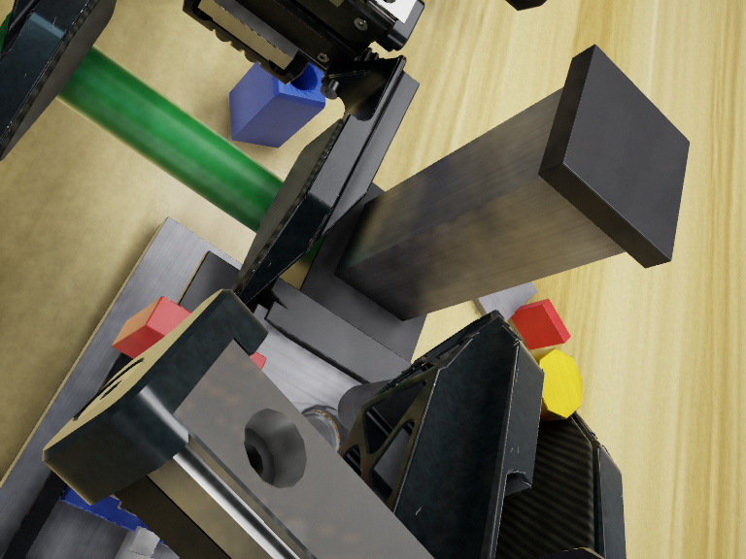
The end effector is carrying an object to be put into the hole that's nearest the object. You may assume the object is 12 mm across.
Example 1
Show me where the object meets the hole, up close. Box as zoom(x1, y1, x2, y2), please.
zoom(260, 330, 450, 520)
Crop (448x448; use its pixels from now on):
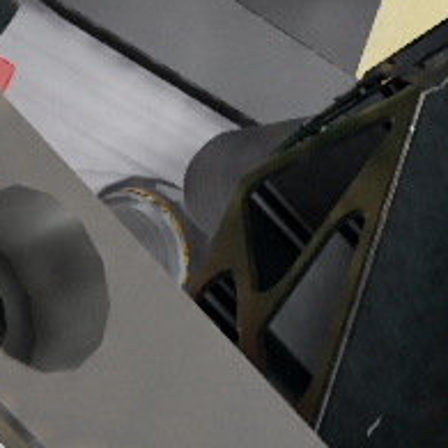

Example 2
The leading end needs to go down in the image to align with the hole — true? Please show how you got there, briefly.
Leading end at (222, 190), hole at (144, 259)
Gap along the axis ≈ 4.0 mm
Pushed straight in, it lands at (203, 192)
Its miss has a component of 59.3 px up in the image
Scale that way ≈ 9.59 px/mm
Offset = 59.3 / 9.59 = 6.2 mm
So: yes

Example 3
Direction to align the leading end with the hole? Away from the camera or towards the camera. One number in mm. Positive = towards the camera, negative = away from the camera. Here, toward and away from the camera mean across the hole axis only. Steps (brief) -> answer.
Leading end at (222, 190), hole at (144, 259)
Gap along the axis ≈ 4.0 mm
Pushed straight in, it lands at (203, 192)
Its miss has a component of 65.5 px away from the camera
Scale that way ≈ 8.13 px/mm
Offset = 65.5 / 8.13 = 8.1 mm
So: +8.1
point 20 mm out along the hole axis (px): (249, 250)
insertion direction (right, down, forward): [-0.56, 0.23, 0.80]
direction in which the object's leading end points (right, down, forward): [-0.56, 0.23, 0.79]
